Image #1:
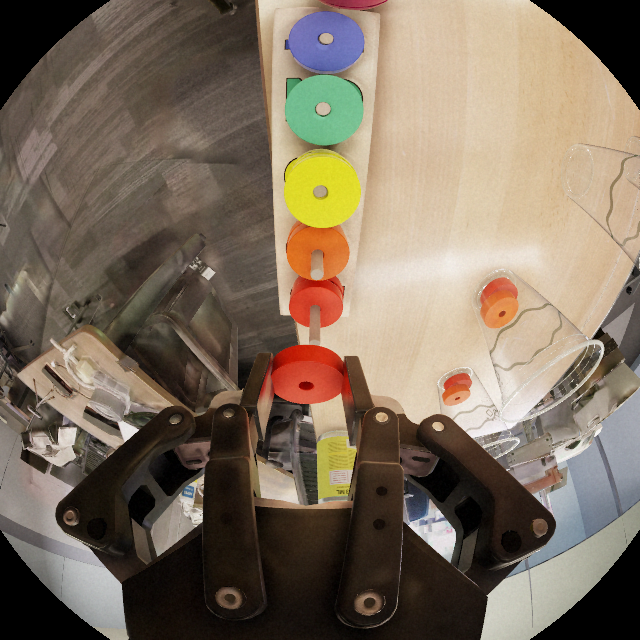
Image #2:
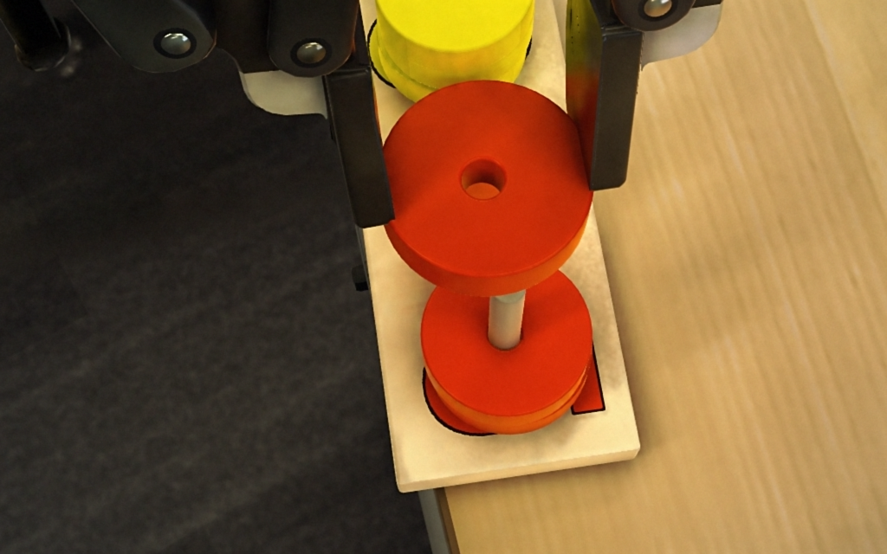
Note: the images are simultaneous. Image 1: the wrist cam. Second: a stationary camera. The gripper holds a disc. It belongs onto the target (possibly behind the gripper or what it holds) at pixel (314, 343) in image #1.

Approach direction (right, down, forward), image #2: [0.01, 0.33, 0.94]
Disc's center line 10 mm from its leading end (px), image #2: [485, 175]
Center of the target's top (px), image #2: [508, 285]
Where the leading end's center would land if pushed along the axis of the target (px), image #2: [482, 248]
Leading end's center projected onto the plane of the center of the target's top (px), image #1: [308, 333]
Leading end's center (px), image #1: [307, 368]

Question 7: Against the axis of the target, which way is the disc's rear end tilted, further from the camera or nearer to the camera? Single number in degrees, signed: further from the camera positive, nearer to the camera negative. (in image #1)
-1
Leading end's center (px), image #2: [484, 199]
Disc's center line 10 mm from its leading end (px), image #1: [307, 385]
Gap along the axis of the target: 24.5 mm

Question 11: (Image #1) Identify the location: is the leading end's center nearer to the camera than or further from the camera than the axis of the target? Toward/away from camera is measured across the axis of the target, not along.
Nearer

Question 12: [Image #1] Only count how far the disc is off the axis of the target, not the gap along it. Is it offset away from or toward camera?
Toward
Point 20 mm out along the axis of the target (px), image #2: [511, 249]

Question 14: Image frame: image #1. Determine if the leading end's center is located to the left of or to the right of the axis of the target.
Left

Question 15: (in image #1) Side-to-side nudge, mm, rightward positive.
3.6 mm
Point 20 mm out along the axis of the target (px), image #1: [314, 371]
